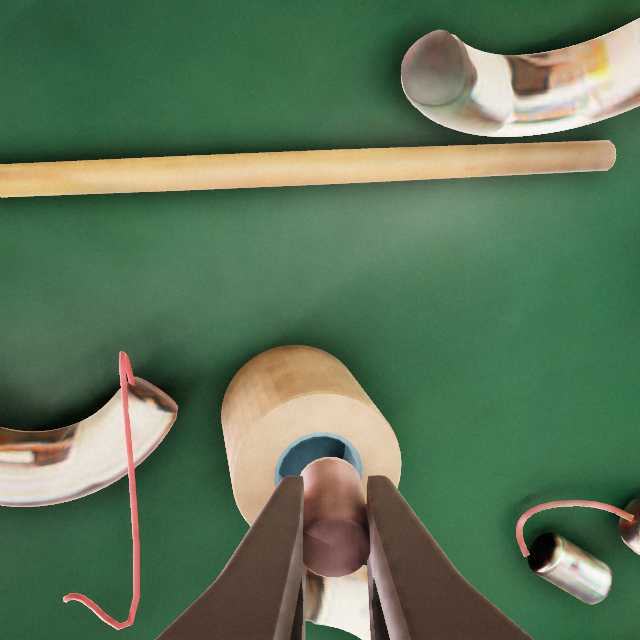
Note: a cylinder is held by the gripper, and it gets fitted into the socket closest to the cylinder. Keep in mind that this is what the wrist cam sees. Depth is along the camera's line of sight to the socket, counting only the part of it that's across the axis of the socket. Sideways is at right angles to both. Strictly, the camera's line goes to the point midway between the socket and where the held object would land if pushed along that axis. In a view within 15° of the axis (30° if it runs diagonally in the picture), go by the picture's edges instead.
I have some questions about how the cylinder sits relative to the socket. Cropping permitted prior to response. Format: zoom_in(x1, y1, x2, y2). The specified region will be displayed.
zoom_in(240, 370, 470, 600)
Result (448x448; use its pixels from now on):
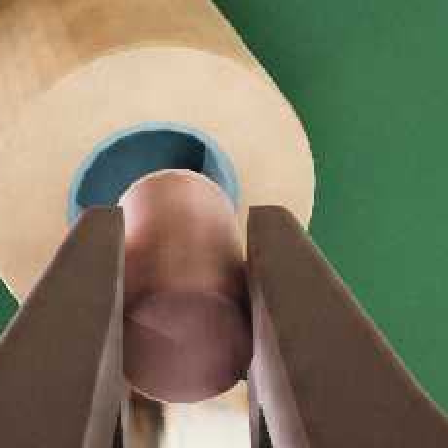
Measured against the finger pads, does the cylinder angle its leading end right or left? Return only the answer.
left
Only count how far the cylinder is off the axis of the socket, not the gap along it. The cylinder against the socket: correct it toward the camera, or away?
away
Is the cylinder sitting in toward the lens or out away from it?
in
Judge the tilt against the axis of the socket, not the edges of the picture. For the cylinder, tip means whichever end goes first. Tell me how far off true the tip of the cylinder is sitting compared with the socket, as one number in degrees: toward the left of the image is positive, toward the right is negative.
-9°
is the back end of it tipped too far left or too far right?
left
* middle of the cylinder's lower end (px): [173, 222]
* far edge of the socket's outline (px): [182, 268]
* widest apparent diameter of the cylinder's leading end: 124 px
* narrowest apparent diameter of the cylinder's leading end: 111 px
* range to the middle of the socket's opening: 13.9 cm
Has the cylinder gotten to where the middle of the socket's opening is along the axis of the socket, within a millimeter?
no
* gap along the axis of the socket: 0.0105 m
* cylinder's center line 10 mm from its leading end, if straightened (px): [198, 277]
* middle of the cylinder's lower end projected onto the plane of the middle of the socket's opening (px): [151, 172]
